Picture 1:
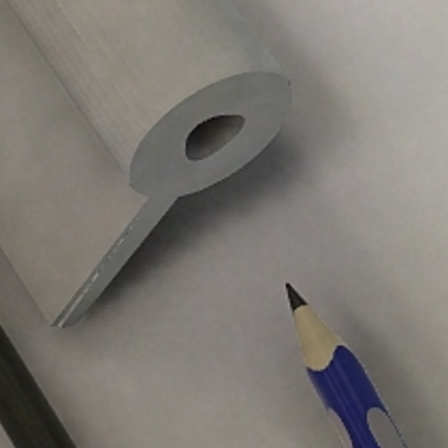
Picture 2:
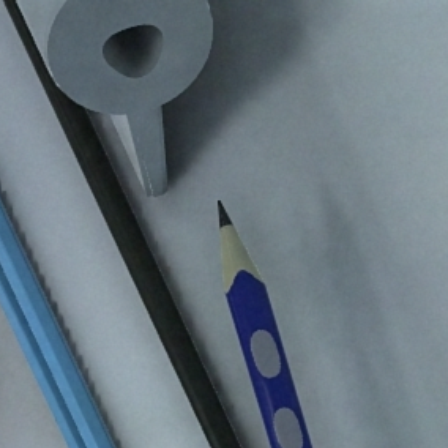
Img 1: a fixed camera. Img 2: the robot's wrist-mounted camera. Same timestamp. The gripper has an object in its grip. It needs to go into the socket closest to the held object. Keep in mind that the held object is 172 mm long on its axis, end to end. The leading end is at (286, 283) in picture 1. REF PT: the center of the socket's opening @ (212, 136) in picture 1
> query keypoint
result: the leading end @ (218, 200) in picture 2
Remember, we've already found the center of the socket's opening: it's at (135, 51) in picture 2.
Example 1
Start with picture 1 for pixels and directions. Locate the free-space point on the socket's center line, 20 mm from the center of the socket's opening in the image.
(288, 242)
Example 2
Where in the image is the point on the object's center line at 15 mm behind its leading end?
(333, 369)
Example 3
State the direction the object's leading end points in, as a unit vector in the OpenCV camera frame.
[-0.50, -0.74, 0.45]
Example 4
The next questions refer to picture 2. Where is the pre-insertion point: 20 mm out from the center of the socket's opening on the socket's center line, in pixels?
(190, 175)
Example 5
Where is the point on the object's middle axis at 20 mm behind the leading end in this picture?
(252, 313)
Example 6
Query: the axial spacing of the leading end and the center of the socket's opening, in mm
21.4
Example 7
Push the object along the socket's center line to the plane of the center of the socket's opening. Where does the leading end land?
(165, 81)
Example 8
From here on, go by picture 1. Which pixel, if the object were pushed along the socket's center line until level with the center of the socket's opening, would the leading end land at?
(207, 171)
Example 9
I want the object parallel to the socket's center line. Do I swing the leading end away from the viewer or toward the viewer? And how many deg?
5 degrees toward
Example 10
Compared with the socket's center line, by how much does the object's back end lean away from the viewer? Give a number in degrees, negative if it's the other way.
-5
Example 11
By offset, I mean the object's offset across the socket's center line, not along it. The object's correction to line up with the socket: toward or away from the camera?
Toward
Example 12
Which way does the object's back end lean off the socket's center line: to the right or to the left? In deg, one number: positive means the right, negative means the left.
-6
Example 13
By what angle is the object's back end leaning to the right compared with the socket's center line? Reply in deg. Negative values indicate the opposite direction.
-6
